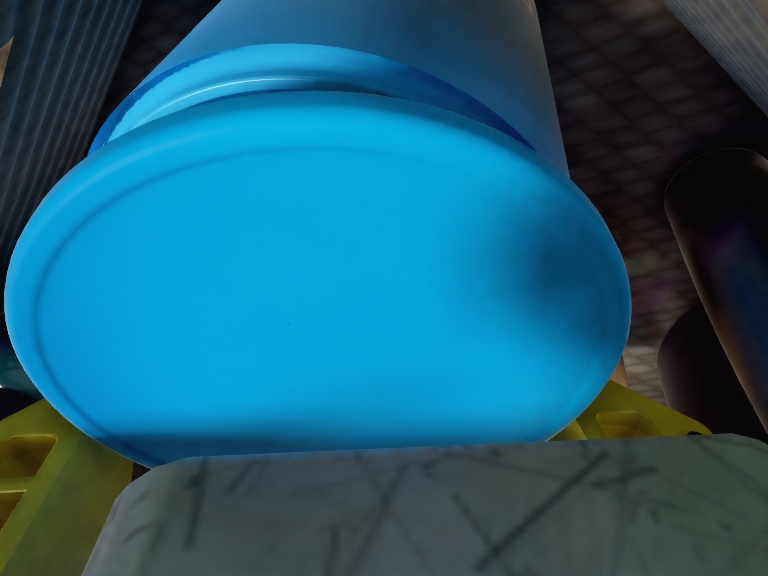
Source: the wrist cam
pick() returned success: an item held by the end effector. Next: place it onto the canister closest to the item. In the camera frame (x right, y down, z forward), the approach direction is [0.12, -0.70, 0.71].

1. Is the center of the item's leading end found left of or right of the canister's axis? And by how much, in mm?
3.7 mm right

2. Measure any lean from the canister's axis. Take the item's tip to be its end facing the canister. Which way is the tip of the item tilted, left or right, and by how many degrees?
Left, 10 degrees

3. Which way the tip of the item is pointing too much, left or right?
It points too much to the left.

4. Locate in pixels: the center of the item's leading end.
(332,355)

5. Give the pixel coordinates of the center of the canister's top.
(324,303)

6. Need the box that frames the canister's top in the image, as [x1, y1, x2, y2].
[90, 74, 567, 429]

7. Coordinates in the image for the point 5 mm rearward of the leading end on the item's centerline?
(331,378)

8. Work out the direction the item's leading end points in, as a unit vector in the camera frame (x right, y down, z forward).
[-0.05, -0.72, 0.69]

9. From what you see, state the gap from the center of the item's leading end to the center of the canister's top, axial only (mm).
11.7

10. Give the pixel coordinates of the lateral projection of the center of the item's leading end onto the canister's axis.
(311,350)

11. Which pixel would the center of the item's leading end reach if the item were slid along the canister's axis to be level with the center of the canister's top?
(343,308)
